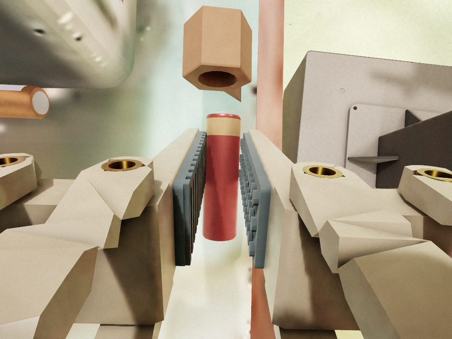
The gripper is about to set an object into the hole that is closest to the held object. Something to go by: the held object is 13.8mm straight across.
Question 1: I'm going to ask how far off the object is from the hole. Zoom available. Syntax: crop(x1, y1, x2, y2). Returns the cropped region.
crop(80, 40, 320, 280)
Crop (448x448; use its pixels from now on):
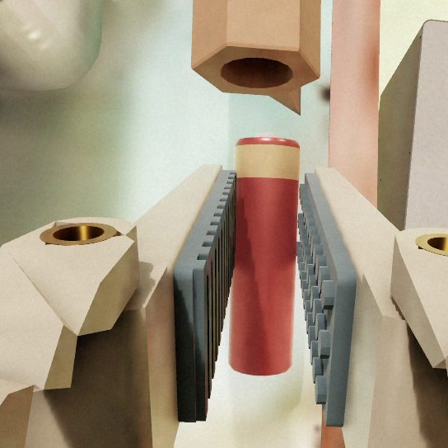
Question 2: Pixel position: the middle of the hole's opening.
(256, 74)
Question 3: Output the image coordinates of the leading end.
(267, 134)
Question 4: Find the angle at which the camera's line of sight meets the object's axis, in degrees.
81
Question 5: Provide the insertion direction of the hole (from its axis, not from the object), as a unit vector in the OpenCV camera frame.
[0.02, -1.00, 0.09]
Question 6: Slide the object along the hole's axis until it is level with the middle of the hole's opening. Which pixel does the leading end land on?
(268, 84)
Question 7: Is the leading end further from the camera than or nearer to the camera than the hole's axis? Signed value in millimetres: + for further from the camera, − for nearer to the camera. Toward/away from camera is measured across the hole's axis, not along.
5
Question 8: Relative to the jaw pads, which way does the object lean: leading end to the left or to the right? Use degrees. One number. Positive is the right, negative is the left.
0
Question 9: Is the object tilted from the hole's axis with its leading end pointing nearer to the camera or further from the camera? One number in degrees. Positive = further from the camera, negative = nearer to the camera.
-8
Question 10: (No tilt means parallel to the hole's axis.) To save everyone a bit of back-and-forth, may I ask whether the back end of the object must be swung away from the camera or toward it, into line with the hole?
Toward
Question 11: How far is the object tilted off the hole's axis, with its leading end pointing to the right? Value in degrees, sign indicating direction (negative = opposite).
1
